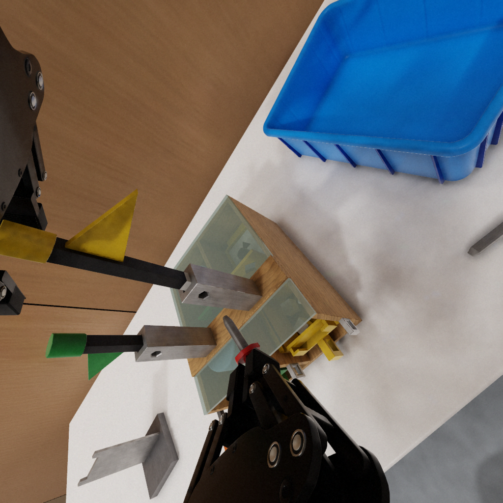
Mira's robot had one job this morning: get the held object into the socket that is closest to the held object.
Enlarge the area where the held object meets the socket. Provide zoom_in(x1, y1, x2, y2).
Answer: zoom_in(140, 280, 250, 390)
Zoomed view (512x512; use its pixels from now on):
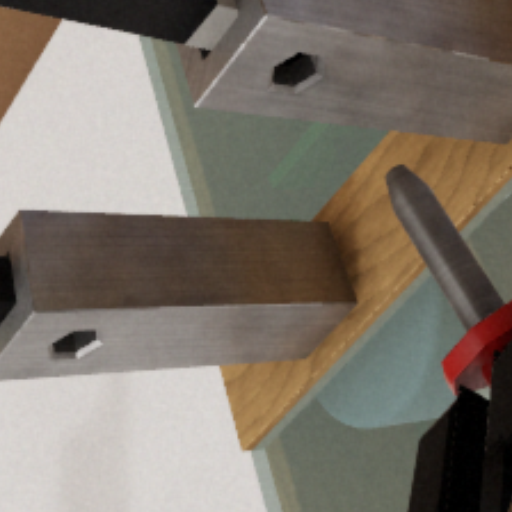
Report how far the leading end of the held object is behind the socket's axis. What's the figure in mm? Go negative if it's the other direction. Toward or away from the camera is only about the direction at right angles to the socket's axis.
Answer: 3
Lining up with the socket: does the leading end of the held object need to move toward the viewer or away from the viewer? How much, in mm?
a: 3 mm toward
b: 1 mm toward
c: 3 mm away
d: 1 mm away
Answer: a
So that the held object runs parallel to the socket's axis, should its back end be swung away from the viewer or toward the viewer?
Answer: Toward
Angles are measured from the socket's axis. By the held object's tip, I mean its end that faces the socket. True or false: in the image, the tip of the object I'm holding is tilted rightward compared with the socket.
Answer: False
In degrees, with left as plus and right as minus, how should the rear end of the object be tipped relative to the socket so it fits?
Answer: +8°
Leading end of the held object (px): (394, 171)
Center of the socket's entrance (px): (296, 73)
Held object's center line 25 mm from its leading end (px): (487, 320)
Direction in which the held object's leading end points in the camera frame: [-0.55, -0.62, 0.56]
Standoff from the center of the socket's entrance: 20 mm
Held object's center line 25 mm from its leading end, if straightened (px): (462, 329)
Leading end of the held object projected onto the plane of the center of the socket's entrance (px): (348, 64)
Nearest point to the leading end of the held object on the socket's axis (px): (339, 183)
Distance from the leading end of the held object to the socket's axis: 8 mm
